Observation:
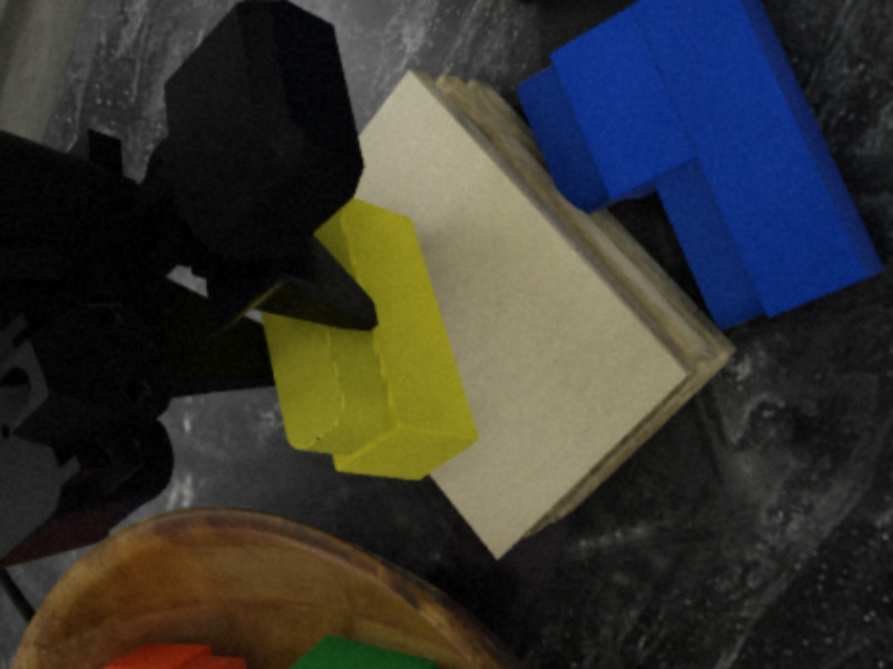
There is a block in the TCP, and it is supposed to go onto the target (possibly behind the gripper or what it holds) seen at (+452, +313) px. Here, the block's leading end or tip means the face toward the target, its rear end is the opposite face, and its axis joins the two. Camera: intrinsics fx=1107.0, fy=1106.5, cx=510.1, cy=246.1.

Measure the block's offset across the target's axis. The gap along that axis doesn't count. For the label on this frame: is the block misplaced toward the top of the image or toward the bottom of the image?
Bottom
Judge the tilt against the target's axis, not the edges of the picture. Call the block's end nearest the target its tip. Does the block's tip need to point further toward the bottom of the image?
No
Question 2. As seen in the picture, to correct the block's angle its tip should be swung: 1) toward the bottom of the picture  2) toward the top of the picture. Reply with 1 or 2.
2
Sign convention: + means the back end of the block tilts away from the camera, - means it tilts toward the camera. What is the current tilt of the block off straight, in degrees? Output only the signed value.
+8
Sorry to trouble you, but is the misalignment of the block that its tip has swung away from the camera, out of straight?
No
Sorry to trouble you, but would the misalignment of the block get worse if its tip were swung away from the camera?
No
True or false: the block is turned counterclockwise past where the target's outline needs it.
False
